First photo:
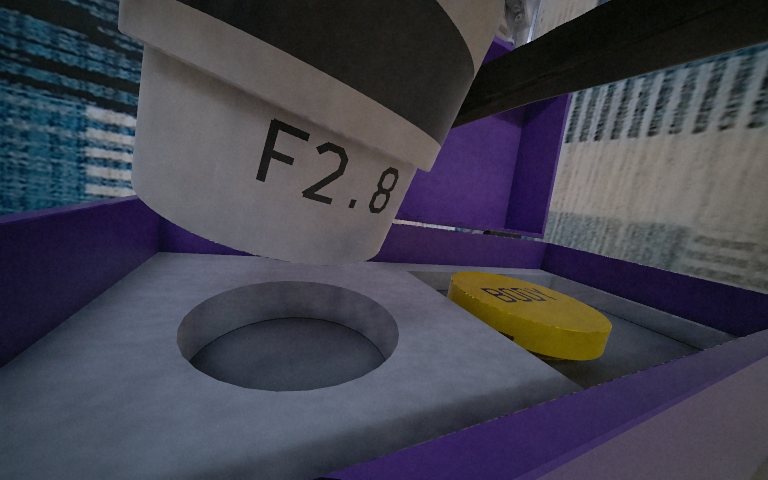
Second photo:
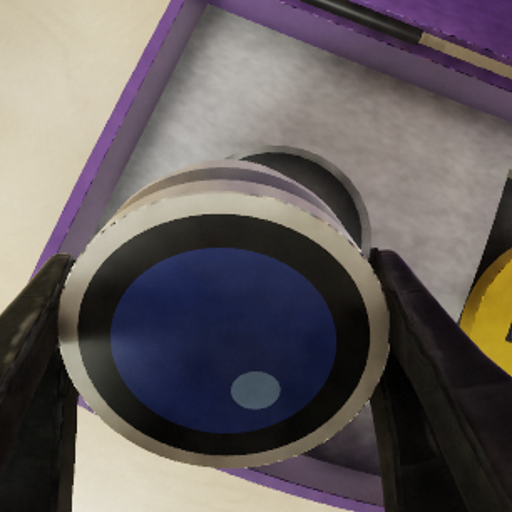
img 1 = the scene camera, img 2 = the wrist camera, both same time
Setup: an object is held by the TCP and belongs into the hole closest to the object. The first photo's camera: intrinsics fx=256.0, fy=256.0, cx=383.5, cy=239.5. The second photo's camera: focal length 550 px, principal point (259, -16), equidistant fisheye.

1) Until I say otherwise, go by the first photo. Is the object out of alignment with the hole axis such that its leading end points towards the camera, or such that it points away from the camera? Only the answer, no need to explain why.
Away
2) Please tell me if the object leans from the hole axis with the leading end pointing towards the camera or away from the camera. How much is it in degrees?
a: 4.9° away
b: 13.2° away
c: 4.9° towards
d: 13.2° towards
b
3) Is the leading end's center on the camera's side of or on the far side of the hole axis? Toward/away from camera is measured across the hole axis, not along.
Camera's side
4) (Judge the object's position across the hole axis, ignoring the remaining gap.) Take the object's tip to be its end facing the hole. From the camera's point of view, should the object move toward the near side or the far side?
Toward the far side.
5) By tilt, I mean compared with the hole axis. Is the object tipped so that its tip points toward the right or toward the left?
Its tip points toward the left.
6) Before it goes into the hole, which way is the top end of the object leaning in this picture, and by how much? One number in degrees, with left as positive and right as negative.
-10.4°
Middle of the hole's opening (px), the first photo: (302, 316)
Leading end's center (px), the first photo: (281, 206)
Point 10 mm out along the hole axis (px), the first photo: (306, 284)
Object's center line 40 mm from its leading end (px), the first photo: (342, 5)
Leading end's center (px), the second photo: (227, 257)
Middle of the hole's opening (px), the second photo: (274, 239)
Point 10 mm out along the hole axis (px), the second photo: (275, 239)
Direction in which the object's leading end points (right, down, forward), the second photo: [-0.04, 0.16, 0.99]
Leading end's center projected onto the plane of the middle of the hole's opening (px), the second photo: (233, 252)
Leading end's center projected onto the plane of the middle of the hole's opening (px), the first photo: (268, 335)
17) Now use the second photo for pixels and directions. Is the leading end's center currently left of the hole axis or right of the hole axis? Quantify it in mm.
Left, 12.0 mm
